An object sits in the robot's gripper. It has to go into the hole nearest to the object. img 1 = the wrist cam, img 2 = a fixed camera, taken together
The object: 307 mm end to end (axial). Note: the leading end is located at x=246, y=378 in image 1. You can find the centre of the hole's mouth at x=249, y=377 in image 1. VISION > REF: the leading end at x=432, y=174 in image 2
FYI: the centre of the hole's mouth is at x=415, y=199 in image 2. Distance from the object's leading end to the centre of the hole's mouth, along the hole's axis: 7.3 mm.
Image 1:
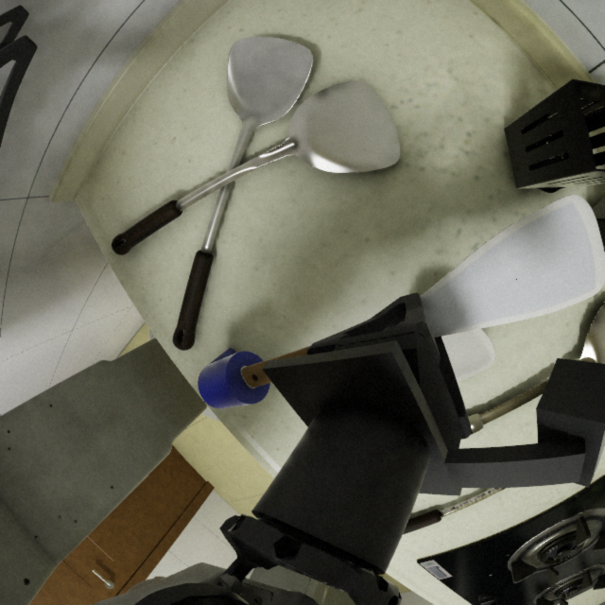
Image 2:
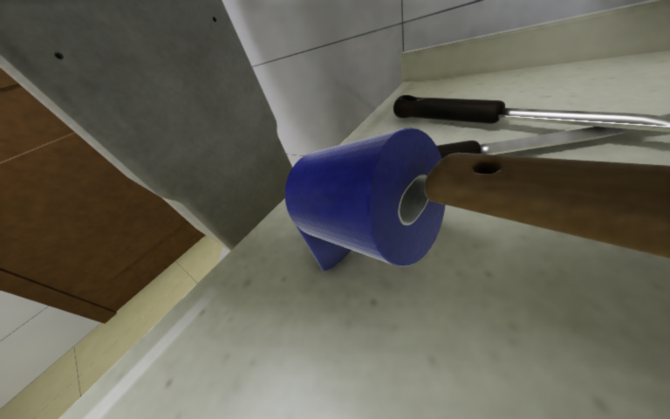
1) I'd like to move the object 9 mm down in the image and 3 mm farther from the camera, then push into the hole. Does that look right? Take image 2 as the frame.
No. Swing the object's tail end 10.8° up in the image and 3.9° closer to the camera, pivoting on its leading end. Then make that move, and push it straight in.
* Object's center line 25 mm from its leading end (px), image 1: x=266, y=372
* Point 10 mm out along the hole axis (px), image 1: x=255, y=375
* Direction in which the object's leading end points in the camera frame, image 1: [-0.81, 0.36, 0.47]
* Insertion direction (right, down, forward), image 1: [-0.69, 0.35, 0.63]
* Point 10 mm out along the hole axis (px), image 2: x=443, y=200
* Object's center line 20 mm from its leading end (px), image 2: x=506, y=185
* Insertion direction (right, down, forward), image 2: [-0.61, -0.09, 0.78]
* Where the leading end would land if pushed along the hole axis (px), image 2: x=412, y=175
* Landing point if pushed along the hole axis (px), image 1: x=241, y=379

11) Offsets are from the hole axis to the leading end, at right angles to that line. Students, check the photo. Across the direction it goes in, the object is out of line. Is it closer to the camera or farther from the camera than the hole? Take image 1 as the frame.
Closer
